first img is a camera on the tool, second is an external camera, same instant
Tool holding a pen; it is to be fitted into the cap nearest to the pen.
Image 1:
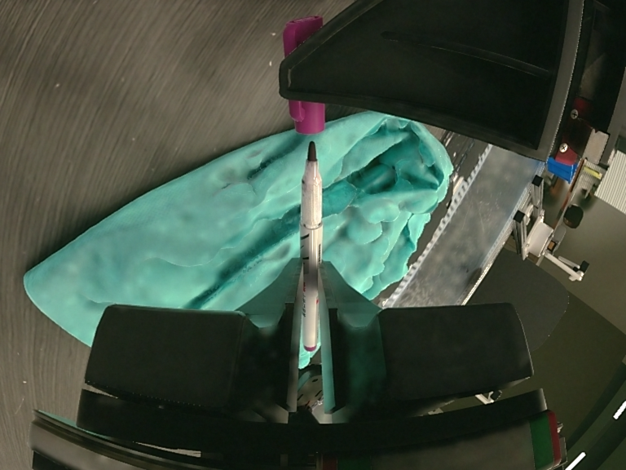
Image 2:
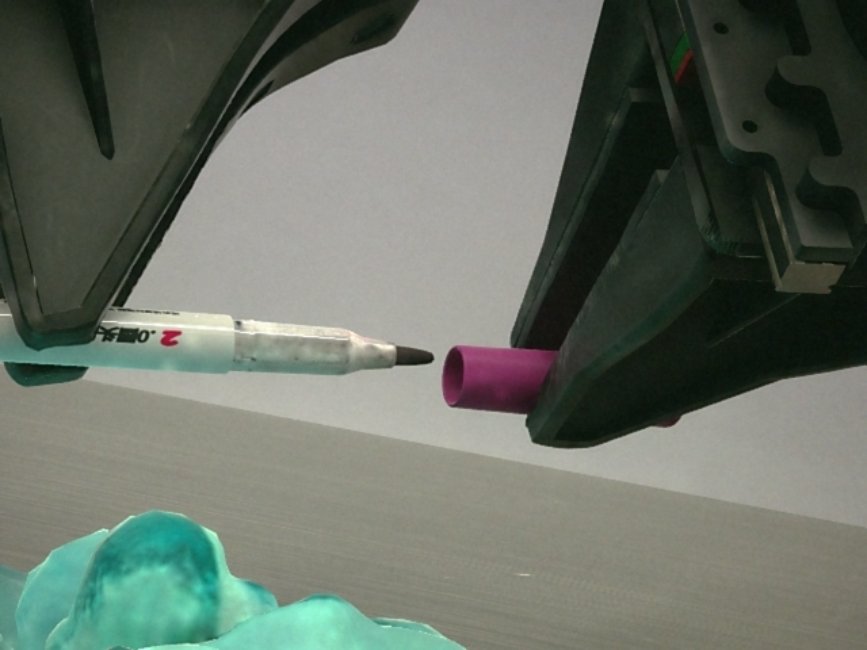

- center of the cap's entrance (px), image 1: (310, 129)
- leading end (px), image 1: (312, 141)
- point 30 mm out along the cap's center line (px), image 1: (313, 198)
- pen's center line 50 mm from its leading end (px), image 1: (310, 246)
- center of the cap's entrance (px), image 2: (453, 376)
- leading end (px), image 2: (433, 358)
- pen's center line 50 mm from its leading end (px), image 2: (148, 339)
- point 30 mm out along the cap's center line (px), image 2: (287, 362)
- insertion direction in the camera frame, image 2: [0.93, 0.08, 0.36]
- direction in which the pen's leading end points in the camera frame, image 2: [0.95, 0.06, 0.31]
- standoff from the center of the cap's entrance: 3.5 mm
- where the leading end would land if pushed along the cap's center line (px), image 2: (452, 359)
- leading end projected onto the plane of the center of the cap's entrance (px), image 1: (311, 132)
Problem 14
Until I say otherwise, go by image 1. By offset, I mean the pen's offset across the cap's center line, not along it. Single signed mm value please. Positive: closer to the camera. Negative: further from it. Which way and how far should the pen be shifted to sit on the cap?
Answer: -2.9
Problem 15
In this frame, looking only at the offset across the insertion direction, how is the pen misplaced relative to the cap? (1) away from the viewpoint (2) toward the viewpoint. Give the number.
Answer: 2
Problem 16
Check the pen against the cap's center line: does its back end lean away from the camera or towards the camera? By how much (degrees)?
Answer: 0°
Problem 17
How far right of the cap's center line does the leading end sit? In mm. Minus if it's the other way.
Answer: 0.5
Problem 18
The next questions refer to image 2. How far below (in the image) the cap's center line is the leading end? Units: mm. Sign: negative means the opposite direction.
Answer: -2.8
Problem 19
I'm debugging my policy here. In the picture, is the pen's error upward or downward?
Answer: Upward
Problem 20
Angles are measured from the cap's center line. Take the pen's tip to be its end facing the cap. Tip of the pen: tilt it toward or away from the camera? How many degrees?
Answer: Away, 3°
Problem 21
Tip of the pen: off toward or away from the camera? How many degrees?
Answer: Toward, 3°
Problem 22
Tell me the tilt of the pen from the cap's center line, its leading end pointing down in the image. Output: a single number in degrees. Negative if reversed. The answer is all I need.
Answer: -1
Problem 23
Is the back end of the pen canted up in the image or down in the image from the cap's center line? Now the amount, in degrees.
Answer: down, 1°
